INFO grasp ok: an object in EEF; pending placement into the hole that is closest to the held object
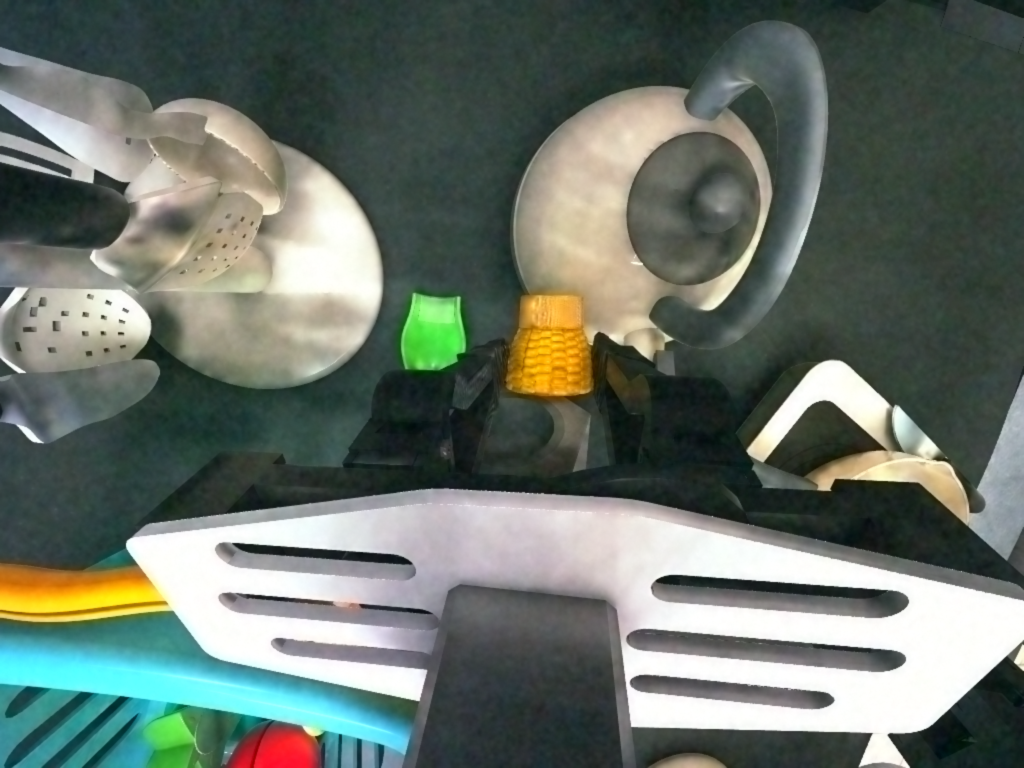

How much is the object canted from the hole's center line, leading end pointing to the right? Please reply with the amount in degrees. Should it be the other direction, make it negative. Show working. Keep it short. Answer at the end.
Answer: Leading end at (549, 387)
30 mm back along its center line: (551, 318)
If it were straight, that would be at (549, 327)
The difference has a component of 3.9 px to the right
At about 2.46 px/mm, that's 3.9 / 2.46 = 1.6 mm
Its rear end leans asin(1.6 / 30) = 3° that way, so its leading end points to the left
=> -3
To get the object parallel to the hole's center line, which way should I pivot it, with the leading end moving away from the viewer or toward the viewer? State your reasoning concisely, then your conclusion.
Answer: If it were straight, the object would be seen about 52° from end-on
It's seen about 79° from end-on
Its rear end leans 79 - 52 = 27° away from the viewer, so its leading end points toward the viewer
=> away
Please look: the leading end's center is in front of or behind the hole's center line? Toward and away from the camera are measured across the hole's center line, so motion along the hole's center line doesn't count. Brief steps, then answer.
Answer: Leading end at (549, 387), hole at (510, 425)
Gap along the axis ≈ 23.5 mm
Pushed straight in, it lands at (548, 426)
Its miss has a component of 2.5 px toward the viewer
Scale that way ≈ 1.45 px/mm
Offset = 2.5 / 1.45 = 1.7 mm
=> in front
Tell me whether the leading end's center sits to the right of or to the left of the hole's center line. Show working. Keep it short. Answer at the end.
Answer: Leading end at (549, 387), hole at (510, 425)
Gap along the axis ≈ 23.5 mm
Pushed straight in, it lands at (548, 426)
Its miss has a component of 38.4 px to the right
Scale that way ≈ 2.1 px/mm
Offset = 38.4 / 2.1 = 18.3 mm
=> right
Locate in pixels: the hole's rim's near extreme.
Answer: (509, 458)
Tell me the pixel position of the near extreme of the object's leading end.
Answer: (553, 397)
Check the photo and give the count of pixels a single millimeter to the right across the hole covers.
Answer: 2.1
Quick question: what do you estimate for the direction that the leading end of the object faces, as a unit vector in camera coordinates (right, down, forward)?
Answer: [-0.01, 0.98, 0.19]
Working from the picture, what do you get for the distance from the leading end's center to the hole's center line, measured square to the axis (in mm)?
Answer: 18.4
